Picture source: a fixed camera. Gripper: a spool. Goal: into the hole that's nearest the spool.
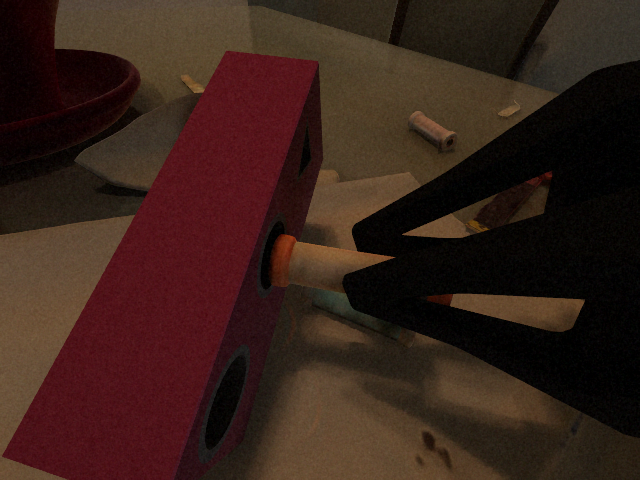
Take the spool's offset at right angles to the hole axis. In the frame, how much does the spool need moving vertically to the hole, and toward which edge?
1.3 mm, toward the top edge
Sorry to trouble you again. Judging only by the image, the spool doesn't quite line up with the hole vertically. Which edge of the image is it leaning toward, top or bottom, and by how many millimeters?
Bottom, 1.3 mm
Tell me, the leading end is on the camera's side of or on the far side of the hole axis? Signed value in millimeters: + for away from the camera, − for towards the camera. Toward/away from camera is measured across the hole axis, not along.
1.6
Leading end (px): [275, 259]
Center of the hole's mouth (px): [273, 255]
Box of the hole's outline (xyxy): [260, 221, 284, 289]
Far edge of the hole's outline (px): [282, 257]
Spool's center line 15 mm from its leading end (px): [316, 266]
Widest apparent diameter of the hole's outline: 70 px
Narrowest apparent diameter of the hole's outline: 19 px
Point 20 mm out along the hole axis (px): [329, 266]
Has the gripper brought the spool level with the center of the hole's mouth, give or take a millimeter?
Yes
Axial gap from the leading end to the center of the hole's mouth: 0.6 mm
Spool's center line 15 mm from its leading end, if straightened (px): [316, 267]
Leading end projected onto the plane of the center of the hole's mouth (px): [274, 258]
